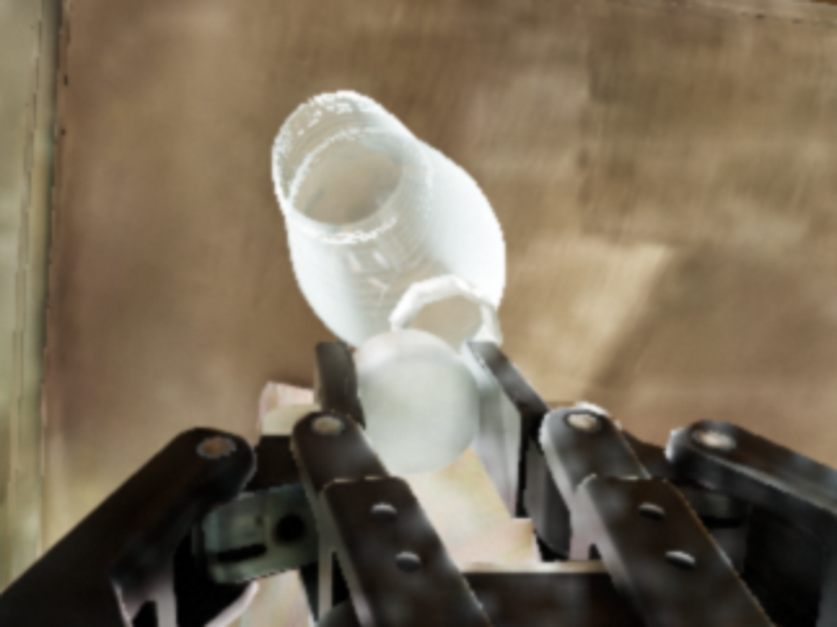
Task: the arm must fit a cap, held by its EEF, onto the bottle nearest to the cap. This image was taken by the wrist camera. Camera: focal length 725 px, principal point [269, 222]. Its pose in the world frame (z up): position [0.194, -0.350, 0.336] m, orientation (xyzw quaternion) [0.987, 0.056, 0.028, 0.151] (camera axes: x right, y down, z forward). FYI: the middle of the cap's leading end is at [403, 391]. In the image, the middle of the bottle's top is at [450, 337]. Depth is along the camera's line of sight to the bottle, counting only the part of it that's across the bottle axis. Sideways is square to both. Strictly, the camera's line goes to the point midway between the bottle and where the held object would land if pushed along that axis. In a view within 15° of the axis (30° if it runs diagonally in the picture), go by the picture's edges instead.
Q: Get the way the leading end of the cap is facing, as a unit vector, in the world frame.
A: [0.04, -0.15, -0.99]

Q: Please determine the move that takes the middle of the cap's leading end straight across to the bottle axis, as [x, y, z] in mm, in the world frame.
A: [10.0, 12.0, 0.0]

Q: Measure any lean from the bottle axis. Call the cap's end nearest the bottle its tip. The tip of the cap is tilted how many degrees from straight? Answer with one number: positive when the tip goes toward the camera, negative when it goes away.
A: -8.7°

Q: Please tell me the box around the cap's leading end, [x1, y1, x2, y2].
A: [337, 328, 468, 453]

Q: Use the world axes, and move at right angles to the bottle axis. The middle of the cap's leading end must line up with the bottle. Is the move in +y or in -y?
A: +y

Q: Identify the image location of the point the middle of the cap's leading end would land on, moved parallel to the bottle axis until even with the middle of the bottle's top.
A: [398, 380]

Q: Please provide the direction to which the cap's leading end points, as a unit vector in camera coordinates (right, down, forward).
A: [-0.01, -0.15, 0.99]

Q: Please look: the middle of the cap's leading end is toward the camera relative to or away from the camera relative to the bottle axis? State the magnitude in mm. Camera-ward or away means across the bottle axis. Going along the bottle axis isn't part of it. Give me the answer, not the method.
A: Away, 4.4 mm

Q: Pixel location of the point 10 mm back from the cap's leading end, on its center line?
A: [412, 409]

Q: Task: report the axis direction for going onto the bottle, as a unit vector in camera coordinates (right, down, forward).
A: [-0.04, -0.30, 0.95]

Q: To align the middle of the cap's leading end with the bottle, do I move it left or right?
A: Right

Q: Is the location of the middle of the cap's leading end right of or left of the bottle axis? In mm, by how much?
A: Left, 15.0 mm
